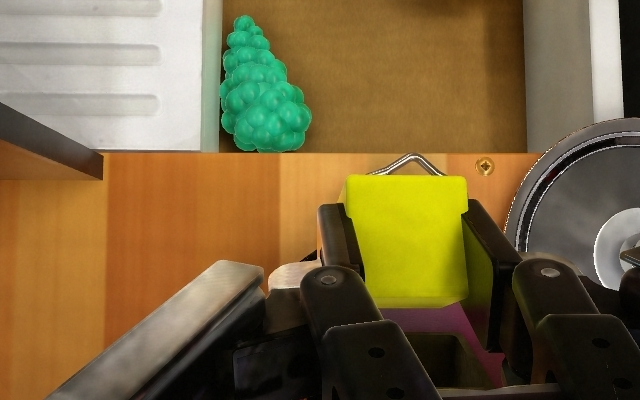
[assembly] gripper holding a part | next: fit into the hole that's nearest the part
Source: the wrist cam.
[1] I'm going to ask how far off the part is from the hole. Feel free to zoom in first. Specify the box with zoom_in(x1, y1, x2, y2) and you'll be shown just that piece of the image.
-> zoom_in(240, 100, 540, 400)
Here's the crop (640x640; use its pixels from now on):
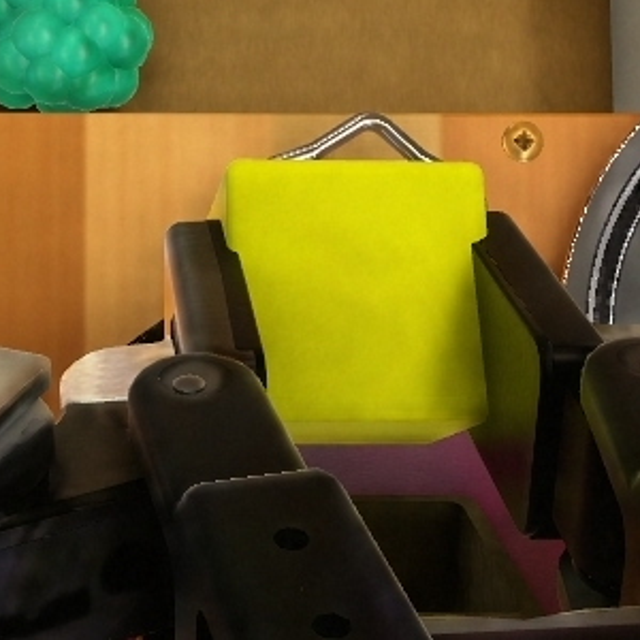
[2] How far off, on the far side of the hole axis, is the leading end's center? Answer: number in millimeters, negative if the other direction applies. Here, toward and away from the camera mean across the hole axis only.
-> -6.8
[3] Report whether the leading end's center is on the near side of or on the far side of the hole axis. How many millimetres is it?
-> Near side, 6.8 mm
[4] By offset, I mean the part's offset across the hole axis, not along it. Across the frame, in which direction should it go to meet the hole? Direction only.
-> right
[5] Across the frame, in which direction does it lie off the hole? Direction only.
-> left
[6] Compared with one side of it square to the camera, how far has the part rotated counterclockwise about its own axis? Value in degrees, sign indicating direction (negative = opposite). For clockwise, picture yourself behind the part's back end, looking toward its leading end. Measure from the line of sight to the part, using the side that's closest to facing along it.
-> 11
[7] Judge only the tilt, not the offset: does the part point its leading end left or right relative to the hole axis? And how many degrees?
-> Right, 5 degrees
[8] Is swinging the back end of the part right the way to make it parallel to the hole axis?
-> Yes
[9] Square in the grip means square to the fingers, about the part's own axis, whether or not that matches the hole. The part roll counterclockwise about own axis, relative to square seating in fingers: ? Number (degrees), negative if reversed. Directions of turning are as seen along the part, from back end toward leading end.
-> 1
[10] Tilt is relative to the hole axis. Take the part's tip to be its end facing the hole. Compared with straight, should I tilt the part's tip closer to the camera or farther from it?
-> Farther from the camera.
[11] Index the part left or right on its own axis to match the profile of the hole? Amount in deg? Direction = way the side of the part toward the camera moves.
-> Left, 2 degrees
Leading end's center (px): (342, 433)
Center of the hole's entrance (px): (361, 551)
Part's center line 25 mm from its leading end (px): (334, 225)
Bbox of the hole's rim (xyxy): [223, 499, 526, 613]
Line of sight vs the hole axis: 66 degrees
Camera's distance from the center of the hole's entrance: 18.2 cm
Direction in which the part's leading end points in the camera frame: [0.01, 0.97, -0.25]
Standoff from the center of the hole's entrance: 17.4 mm
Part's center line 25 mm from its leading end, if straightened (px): (352, 223)
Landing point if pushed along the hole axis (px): (335, 573)
